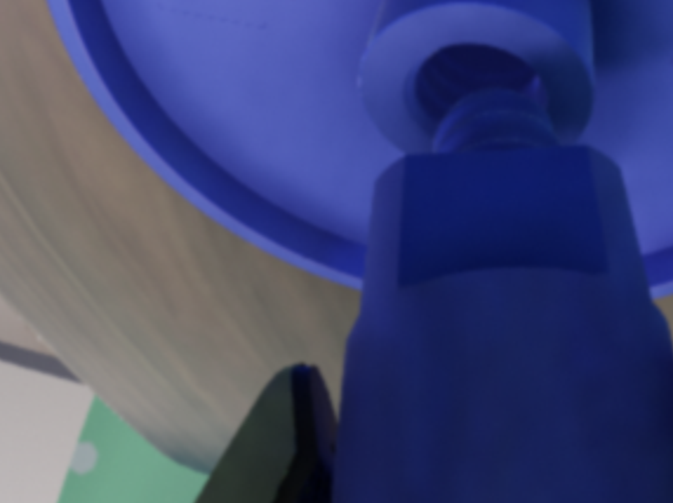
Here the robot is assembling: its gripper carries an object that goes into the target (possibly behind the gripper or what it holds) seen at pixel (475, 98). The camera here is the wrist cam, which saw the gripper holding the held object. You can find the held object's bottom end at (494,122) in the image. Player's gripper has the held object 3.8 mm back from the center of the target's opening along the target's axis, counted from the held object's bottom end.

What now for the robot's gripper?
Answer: Swing the object's back end 6 degrees left and 4 degrees farther from the camera, pivoting on its leading end. Move the object 0.004 m left and 0.002 m closer to the camera. Then guide it straight in.
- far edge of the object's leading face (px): (490,158)
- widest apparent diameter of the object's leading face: 98 px
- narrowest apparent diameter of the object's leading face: 73 px
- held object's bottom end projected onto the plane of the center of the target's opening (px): (496,108)
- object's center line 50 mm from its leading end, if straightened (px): (466,379)
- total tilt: 8 degrees
